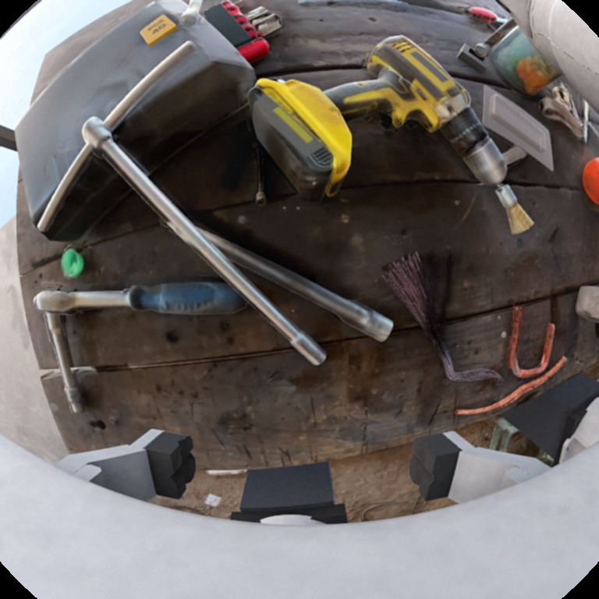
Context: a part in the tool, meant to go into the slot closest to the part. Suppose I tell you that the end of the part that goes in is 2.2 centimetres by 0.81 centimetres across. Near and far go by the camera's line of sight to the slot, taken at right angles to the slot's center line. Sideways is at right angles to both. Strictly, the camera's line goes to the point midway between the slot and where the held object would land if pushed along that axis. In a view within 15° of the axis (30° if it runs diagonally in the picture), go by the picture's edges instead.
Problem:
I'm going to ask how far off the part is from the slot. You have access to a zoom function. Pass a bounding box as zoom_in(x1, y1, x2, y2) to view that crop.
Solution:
zoom_in(420, 0, 520, 100)
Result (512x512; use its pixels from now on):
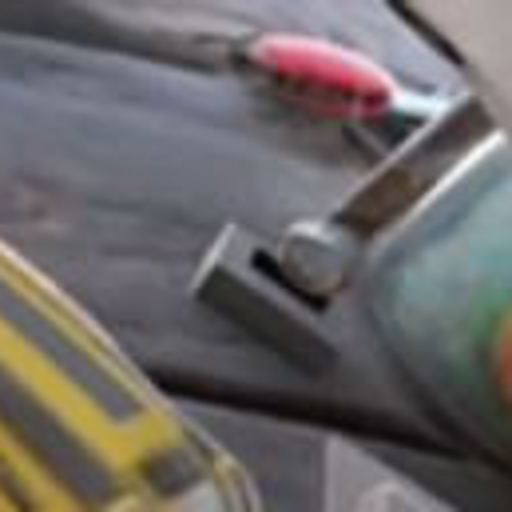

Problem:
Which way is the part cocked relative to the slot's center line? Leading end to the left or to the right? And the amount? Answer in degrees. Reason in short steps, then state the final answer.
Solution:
Leading end at [296, 277]
10 mm back along its center line: [315, 261]
If it were straight, that would be at [312, 259]
The difference has a component of 3.2 px to the right
At about 3.66 px/mm, that's 3.2 / 3.66 = 0.9 mm
Its back end leans asin(0.9 / 10) = 5° that way, so its leading end points to the left
Final answer: left, 5°
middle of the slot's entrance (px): [291, 282]
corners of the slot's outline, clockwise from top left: [256, 244], [334, 300], [327, 322], [248, 265]
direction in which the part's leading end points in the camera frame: [-0.07, -0.16, 0.98]
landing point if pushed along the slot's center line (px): [291, 283]
